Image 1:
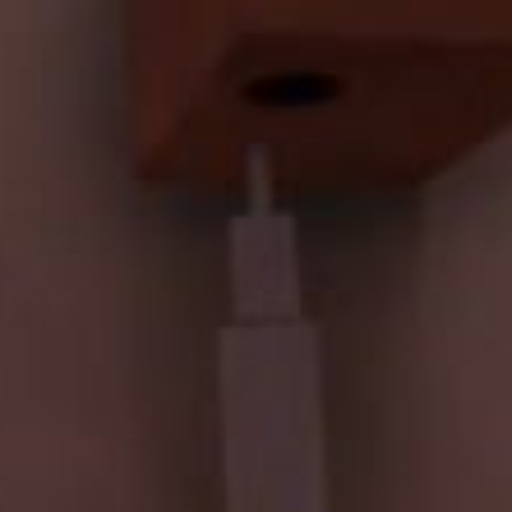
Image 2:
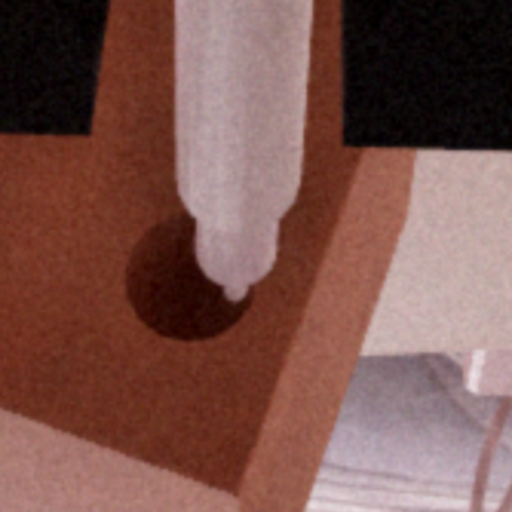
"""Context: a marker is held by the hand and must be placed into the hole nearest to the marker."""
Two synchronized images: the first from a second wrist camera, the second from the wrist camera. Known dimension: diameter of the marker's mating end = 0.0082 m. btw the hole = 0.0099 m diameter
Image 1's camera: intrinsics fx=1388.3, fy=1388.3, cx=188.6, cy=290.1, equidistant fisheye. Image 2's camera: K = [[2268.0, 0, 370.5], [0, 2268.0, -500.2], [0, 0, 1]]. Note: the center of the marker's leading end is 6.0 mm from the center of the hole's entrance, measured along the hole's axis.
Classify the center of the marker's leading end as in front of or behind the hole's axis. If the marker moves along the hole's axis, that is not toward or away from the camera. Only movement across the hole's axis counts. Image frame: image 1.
In front
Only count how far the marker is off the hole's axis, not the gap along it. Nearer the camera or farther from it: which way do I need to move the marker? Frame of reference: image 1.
Farther from it.
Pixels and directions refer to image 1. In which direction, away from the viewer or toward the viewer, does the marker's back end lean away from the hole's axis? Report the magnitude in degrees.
5° away
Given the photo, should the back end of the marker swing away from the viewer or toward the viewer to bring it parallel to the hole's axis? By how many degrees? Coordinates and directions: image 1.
5° toward
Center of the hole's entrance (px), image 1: [293, 90]
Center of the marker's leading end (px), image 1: [258, 145]
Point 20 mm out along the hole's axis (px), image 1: [307, 308]
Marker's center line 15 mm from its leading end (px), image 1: [267, 317]
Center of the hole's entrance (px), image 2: [191, 276]
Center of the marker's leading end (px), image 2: [234, 294]
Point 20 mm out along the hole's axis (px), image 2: [188, 150]
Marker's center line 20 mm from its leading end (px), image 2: [239, 142]
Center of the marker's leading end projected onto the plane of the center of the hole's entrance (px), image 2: [234, 329]
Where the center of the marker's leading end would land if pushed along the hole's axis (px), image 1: [254, 80]
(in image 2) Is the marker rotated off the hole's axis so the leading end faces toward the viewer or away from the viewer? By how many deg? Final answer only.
4° toward
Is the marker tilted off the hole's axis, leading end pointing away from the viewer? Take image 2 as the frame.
No
